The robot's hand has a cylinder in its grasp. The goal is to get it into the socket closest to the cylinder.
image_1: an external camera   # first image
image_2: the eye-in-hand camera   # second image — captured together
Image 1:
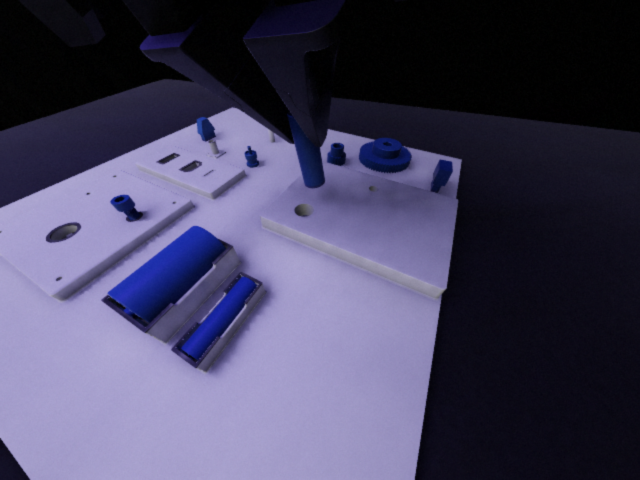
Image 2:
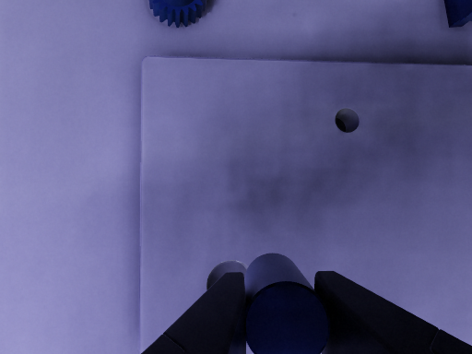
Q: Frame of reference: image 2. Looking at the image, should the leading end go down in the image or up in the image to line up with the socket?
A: down

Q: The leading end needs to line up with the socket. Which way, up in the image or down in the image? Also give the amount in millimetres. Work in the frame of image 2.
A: down, 3.7 mm

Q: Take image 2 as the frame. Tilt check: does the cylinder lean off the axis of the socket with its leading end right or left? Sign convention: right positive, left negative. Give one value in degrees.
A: 8

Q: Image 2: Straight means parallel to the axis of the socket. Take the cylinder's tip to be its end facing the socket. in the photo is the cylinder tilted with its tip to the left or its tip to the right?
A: right

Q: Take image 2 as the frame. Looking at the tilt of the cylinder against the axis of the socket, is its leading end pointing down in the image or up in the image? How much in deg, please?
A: up, 5°

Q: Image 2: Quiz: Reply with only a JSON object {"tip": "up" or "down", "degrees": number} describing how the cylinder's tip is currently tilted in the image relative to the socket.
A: {"tip": "up", "degrees": 5}

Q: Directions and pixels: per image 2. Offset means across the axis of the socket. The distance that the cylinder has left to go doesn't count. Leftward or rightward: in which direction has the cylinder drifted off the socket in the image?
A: Rightward

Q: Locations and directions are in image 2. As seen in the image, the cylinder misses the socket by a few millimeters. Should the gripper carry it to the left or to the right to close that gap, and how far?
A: To the left, 8.6 mm
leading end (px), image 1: (314, 182)
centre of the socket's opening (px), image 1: (304, 209)
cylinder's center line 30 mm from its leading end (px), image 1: (307, 143)
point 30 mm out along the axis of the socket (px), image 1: (302, 179)
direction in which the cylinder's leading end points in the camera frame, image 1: [0.15, 0.64, 0.75]
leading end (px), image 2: (272, 281)
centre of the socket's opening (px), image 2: (231, 285)
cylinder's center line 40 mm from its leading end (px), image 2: (283, 313)
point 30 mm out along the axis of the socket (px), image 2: (243, 295)
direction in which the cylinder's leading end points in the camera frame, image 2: [0.02, 0.05, 1.00]
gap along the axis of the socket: 28.4 mm
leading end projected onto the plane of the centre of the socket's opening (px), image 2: (256, 274)
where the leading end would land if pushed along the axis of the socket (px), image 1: (314, 210)

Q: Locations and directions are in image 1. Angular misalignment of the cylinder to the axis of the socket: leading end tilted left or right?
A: right

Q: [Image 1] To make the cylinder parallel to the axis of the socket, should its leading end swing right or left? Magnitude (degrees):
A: left, 9°
